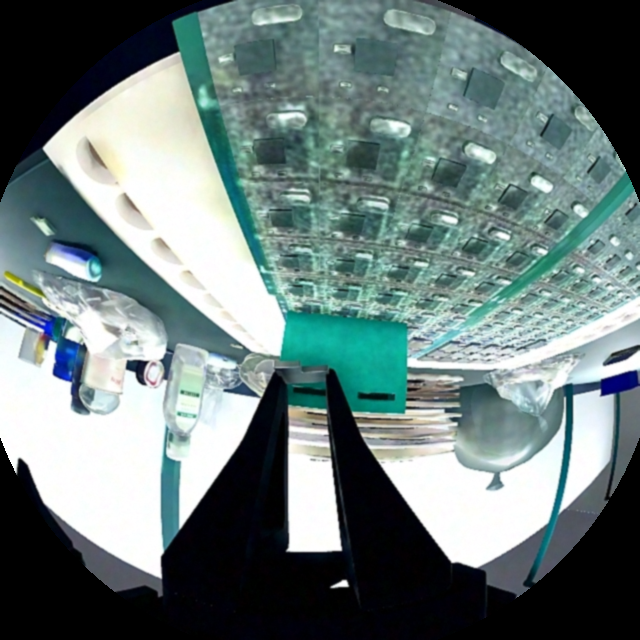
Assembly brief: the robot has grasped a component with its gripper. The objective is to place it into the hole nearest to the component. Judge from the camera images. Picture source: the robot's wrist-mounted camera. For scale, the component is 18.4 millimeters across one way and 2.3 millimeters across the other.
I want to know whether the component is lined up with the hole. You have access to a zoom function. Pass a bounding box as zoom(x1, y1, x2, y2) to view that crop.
zoom(250, 320, 350, 420)
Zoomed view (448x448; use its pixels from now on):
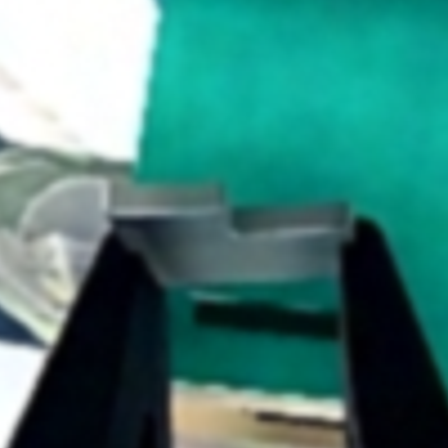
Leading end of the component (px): (249, 271)
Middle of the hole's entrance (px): (271, 317)
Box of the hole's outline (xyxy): [181, 291, 361, 342]
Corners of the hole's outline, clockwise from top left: (185, 291), (361, 310), (358, 342), (181, 322)
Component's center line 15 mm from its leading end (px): (234, 218)
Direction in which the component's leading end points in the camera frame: [0.02, 0.51, 0.86]
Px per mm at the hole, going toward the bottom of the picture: 8.9

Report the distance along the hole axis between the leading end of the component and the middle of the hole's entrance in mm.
Unclear when looking along the axis: about 17 to 29 mm. A side view would settle it.
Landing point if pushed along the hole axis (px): (258, 289)

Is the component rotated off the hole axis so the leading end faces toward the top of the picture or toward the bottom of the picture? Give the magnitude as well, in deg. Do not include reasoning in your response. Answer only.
10.5° down

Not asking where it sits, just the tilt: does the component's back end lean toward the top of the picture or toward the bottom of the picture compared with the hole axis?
Up

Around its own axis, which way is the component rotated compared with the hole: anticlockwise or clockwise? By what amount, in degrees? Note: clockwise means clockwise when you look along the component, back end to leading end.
9.2° anticlockwise

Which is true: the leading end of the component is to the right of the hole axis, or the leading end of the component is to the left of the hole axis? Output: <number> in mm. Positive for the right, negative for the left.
-2

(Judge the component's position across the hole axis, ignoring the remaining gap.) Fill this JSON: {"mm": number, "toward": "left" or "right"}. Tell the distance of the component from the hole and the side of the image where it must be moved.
{"mm": 2, "toward": "right"}

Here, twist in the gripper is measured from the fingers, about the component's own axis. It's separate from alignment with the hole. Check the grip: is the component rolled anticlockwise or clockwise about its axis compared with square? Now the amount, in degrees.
0.7° anticlockwise

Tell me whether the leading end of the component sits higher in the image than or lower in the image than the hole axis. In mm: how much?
3 mm higher

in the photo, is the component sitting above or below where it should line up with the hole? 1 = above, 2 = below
1
